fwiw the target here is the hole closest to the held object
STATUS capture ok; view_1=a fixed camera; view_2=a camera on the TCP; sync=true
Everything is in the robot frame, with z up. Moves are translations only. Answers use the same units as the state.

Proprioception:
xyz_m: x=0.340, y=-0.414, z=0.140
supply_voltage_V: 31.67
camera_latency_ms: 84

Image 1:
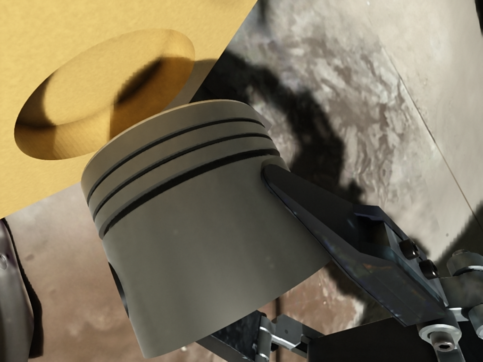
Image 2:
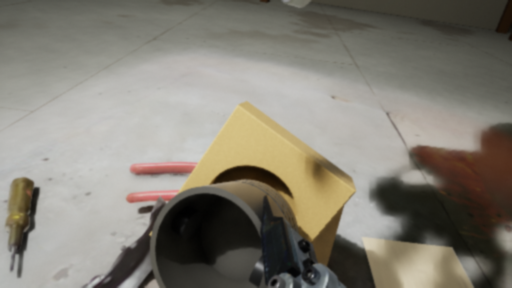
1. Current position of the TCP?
x=0.340, y=-0.414, z=0.140
